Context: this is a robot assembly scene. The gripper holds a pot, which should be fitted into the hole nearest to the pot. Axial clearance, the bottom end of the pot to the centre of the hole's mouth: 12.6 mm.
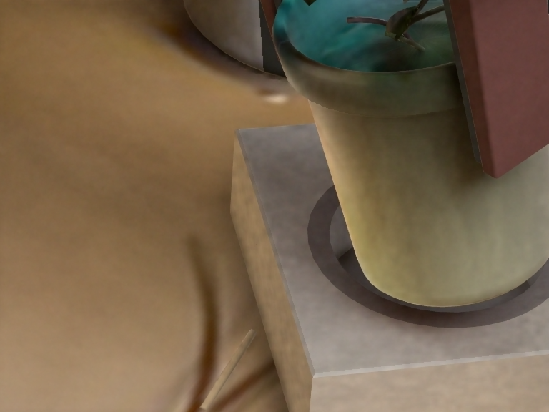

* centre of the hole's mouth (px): x=438, y=239
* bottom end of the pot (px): x=458, y=250
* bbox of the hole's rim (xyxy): [329, 172, 546, 312]
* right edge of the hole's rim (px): x=546, y=255
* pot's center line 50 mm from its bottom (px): x=428, y=82
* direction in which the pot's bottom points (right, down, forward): [0.19, 0.81, 0.55]
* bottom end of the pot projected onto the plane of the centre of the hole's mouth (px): x=452, y=288
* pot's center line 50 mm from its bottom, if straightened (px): x=482, y=89
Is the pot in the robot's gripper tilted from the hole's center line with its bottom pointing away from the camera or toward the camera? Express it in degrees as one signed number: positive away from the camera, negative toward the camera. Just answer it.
-3
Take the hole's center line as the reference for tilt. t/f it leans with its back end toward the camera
false
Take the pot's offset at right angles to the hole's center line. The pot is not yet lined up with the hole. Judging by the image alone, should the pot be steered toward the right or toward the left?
Toward the left
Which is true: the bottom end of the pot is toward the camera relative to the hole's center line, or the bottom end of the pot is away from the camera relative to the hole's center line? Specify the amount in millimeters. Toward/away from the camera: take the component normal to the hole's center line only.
toward, 18.8 mm
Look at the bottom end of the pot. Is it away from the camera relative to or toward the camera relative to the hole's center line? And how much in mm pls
toward, 18.8 mm
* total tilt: 15°
